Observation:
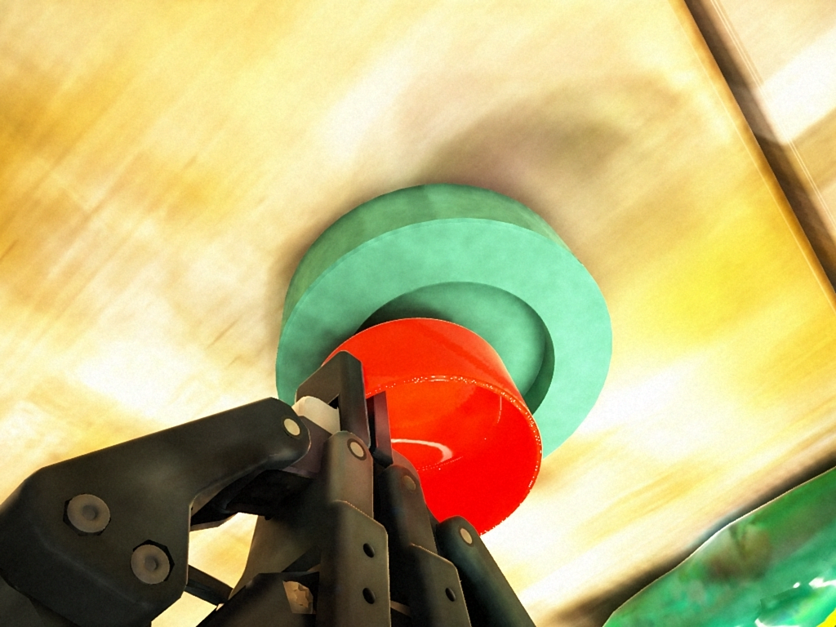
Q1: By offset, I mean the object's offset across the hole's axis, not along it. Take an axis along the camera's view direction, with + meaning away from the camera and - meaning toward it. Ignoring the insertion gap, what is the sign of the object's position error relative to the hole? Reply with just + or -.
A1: +
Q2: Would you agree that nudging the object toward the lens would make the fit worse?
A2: No
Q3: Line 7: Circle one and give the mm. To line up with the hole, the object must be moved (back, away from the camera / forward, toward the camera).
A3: Forward, toward the camera, 3.8 mm
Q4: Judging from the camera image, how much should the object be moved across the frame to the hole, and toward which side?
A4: 15.4 mm toward the right
